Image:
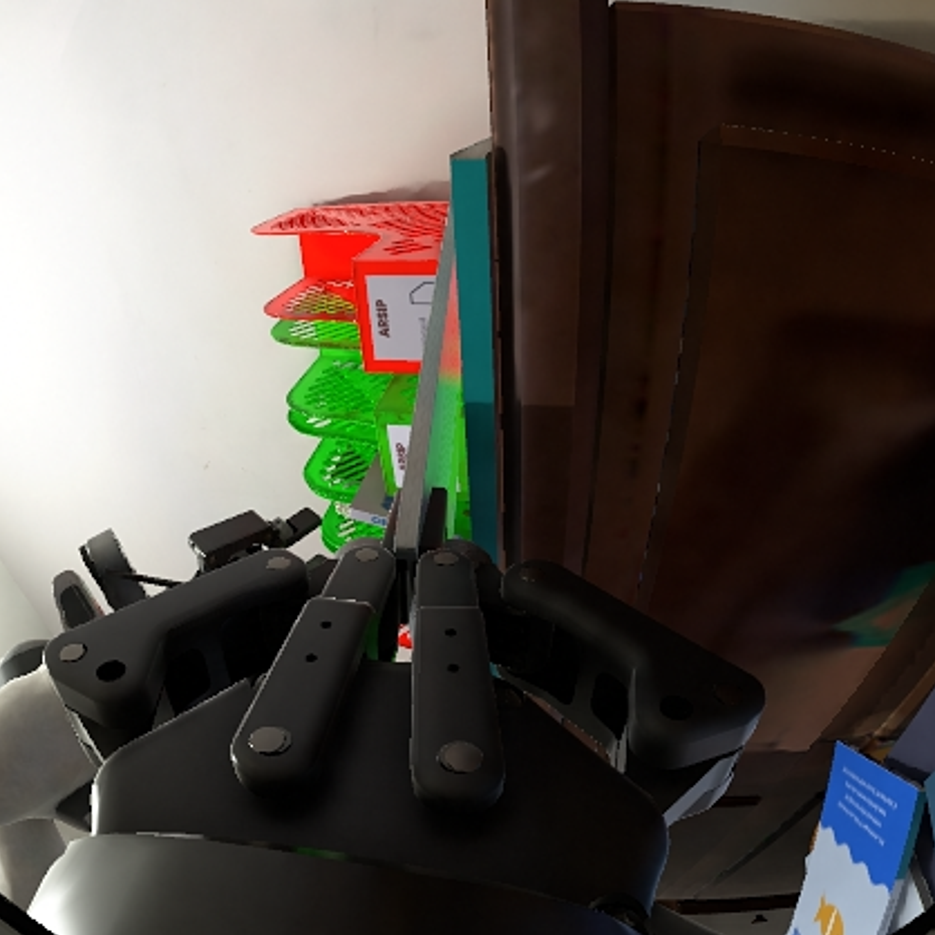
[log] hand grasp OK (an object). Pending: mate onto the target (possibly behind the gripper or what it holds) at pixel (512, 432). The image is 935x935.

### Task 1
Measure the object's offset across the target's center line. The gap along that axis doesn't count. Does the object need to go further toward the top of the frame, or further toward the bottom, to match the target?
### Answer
Further toward the top
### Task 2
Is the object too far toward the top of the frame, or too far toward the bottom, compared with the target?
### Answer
Too far toward the bottom
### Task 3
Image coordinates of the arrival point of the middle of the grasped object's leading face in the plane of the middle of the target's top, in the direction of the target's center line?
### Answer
(505, 492)
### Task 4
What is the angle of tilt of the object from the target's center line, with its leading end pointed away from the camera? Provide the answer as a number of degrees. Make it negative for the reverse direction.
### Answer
10
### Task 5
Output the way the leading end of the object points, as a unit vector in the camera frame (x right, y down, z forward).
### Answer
[1.00, 0.06, -0.01]
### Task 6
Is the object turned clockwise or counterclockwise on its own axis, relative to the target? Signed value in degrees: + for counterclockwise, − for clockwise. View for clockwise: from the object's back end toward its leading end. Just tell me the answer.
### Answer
-19
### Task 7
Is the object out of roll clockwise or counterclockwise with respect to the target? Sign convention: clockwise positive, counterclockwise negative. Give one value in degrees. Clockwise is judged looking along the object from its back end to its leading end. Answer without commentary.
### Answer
19
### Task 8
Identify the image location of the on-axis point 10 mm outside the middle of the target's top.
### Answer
(491, 430)
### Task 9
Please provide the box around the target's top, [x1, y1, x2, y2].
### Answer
[449, 119, 530, 762]
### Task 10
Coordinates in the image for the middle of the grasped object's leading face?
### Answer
(448, 487)
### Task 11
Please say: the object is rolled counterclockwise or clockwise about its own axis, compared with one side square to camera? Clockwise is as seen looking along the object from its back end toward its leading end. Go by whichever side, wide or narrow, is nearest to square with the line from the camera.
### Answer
Counterclockwise
